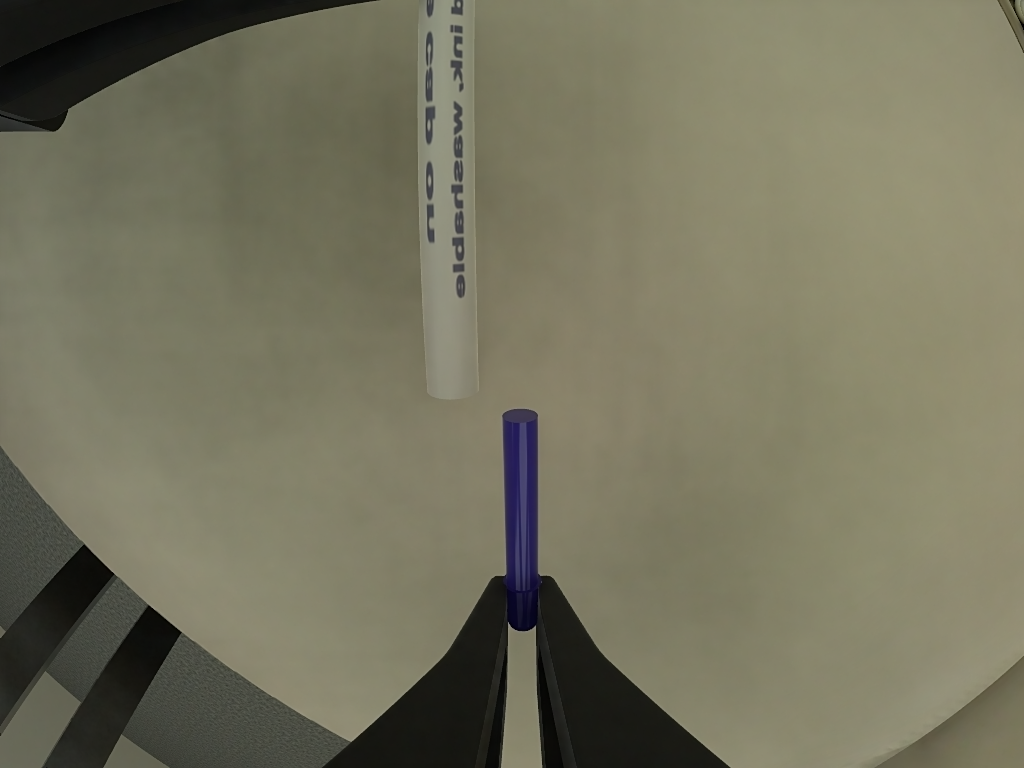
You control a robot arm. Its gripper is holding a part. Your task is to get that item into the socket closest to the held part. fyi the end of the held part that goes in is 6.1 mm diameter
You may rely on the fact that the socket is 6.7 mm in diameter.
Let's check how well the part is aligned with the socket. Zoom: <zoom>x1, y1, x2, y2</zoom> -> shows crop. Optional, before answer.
<zoom>330, 290, 620, 580</zoom>
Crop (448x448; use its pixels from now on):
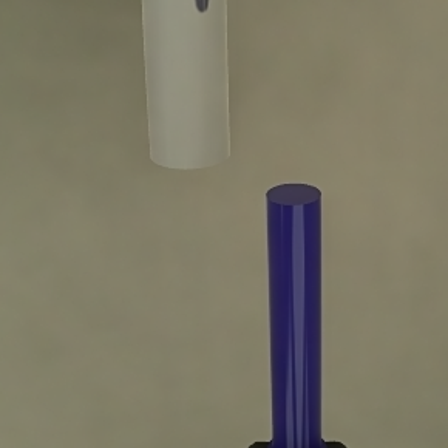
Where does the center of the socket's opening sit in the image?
(190, 154)
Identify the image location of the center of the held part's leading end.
(293, 193)
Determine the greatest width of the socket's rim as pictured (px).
66 px
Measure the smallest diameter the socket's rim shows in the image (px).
23 px
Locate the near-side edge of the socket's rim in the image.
(188, 166)
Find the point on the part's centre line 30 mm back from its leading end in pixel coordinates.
(296, 411)
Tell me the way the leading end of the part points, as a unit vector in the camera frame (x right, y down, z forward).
[-0.02, -0.94, -0.34]
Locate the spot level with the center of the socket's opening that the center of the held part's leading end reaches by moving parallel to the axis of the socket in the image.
(293, 144)
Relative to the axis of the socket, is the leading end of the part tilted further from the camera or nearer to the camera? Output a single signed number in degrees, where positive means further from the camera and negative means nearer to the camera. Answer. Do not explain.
1
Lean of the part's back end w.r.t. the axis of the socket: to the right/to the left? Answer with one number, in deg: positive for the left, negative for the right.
-1
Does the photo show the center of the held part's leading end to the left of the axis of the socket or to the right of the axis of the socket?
Right
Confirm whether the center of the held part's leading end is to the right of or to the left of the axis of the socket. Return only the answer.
Right
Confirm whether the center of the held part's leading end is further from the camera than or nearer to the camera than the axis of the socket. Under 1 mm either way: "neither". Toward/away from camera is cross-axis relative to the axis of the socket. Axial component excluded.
Further
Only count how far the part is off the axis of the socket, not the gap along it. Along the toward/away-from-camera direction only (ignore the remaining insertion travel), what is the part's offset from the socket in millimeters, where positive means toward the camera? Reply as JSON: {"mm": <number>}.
{"mm": -2.1}
